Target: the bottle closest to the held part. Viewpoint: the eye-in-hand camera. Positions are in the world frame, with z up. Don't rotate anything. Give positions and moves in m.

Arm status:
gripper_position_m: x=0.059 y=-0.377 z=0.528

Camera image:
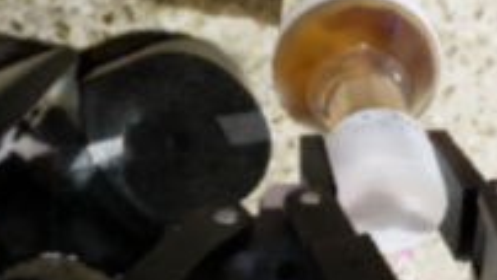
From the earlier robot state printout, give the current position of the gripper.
x=0.059 y=-0.377 z=0.528

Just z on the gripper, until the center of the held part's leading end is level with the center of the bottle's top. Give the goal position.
x=0.059 y=-0.377 z=0.521
